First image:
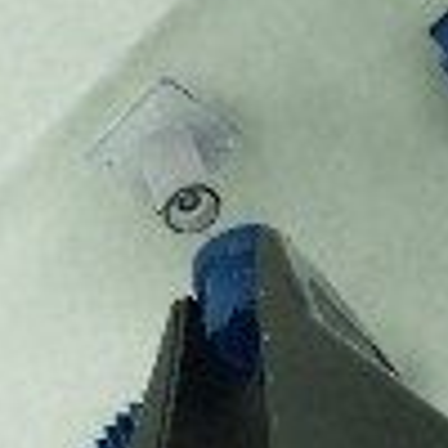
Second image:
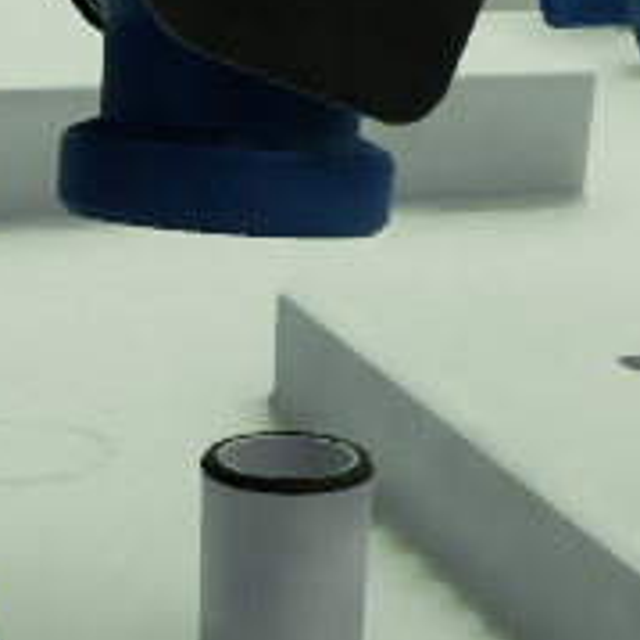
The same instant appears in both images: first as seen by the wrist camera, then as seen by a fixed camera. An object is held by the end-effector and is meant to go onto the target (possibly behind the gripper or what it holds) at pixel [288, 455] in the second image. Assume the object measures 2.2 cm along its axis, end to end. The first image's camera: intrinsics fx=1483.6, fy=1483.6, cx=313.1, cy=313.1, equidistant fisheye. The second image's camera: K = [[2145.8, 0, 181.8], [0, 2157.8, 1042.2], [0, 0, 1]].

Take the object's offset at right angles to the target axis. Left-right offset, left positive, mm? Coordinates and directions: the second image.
3.3 mm

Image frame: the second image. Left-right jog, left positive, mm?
-3.3 mm

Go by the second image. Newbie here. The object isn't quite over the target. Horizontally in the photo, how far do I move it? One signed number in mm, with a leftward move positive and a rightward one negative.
-3.3 mm

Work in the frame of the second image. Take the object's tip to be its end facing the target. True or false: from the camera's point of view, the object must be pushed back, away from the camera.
True

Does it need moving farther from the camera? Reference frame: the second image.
Yes.

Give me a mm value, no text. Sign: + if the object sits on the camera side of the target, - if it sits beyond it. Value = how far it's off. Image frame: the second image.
2.9

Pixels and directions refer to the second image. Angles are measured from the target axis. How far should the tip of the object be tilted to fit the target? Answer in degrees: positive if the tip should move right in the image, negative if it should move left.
+3°

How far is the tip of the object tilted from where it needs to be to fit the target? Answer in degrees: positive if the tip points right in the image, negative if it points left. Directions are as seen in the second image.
-3°

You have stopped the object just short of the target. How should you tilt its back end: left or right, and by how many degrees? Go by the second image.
Left, 3°

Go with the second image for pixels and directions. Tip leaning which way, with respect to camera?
Toward the camera.

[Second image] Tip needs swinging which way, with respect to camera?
Away from the camera.

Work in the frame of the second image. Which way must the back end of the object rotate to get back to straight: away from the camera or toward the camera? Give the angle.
Toward the camera, 7°
